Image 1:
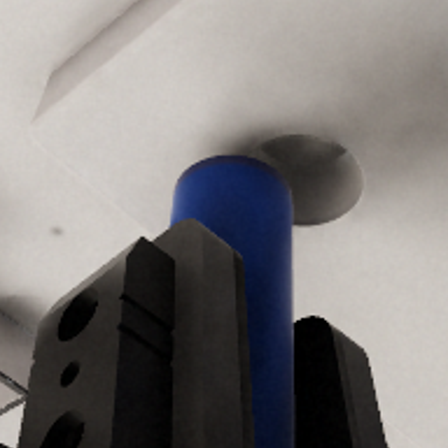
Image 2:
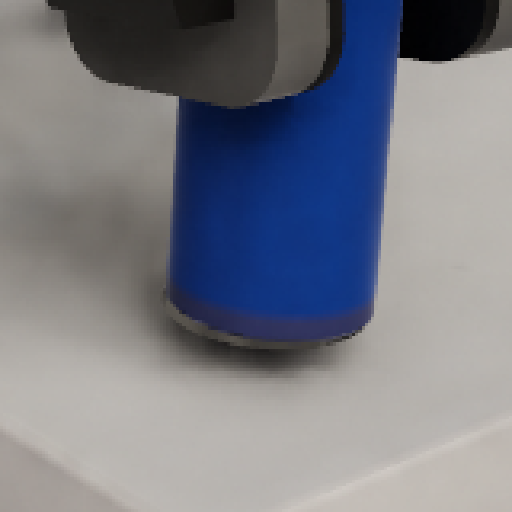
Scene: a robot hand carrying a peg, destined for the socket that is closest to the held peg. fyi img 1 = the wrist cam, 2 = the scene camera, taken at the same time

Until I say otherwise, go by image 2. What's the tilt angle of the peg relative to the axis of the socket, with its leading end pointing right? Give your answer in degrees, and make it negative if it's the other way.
-1
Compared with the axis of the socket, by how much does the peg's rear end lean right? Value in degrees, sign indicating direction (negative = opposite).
1
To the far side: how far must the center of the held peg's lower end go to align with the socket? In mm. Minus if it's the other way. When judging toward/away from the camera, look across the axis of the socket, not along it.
9.1
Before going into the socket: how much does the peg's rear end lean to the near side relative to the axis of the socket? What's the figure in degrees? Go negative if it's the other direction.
-3
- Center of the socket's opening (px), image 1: x=300, y=182
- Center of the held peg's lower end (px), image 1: x=232, y=196
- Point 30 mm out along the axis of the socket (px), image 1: x=292, y=351
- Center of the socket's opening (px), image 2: x=264, y=303
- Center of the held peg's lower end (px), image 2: x=268, y=304
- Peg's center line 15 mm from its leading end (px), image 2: x=282, y=126
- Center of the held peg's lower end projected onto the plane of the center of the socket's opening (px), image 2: x=265, y=351
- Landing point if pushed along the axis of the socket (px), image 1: x=234, y=177
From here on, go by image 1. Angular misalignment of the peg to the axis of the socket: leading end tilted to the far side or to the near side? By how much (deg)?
Near side, 1°
